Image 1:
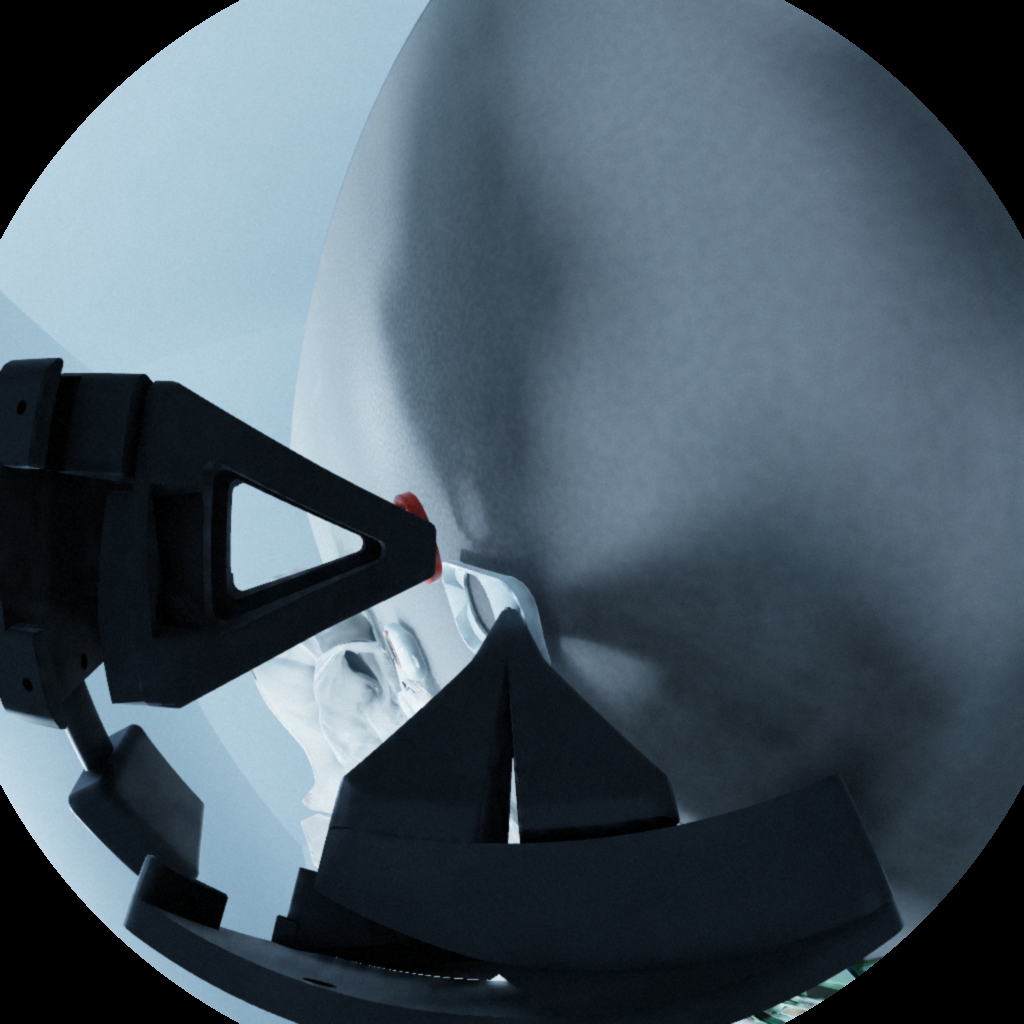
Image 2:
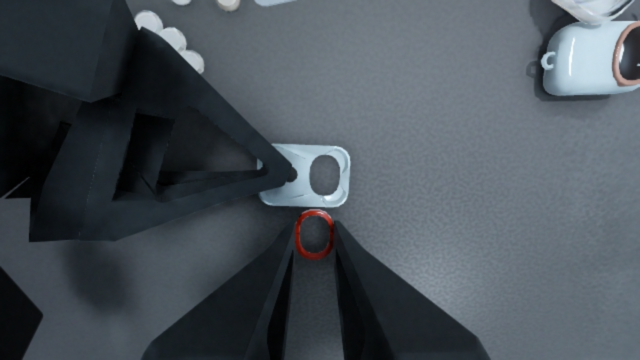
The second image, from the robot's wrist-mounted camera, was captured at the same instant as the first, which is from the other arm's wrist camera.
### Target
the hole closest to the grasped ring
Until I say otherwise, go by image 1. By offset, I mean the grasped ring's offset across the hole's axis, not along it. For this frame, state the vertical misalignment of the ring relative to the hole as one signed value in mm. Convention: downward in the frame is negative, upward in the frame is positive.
+32 mm
